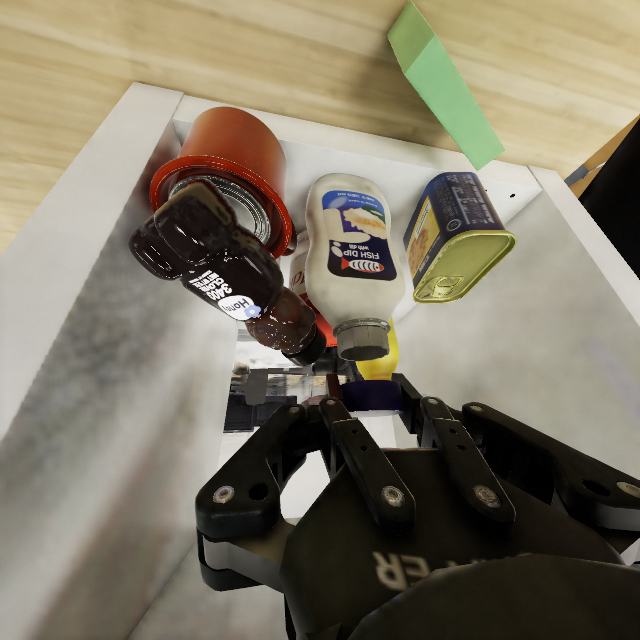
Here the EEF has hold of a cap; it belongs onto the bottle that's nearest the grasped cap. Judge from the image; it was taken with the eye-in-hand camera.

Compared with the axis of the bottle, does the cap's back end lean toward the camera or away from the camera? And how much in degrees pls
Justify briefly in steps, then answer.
If it were straight, the cap would be seen about 80° from end-on
It's seen about 78° from end-on
Its back end leans 80 - 78 = 2° toward the camera, so its leading end points away from the camera
So: Toward, 2°
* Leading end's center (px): (367, 386)
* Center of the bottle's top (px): (363, 354)
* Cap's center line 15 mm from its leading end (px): (369, 411)
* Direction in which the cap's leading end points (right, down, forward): [-0.01, -0.89, 0.47]
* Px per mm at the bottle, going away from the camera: 0.4
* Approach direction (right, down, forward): [-0.02, -0.90, 0.44]

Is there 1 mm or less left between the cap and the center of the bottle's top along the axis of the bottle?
No
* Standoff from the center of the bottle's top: 21.2 mm
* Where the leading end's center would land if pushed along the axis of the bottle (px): (364, 354)
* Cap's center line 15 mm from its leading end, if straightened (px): (369, 411)
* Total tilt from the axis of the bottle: 2°
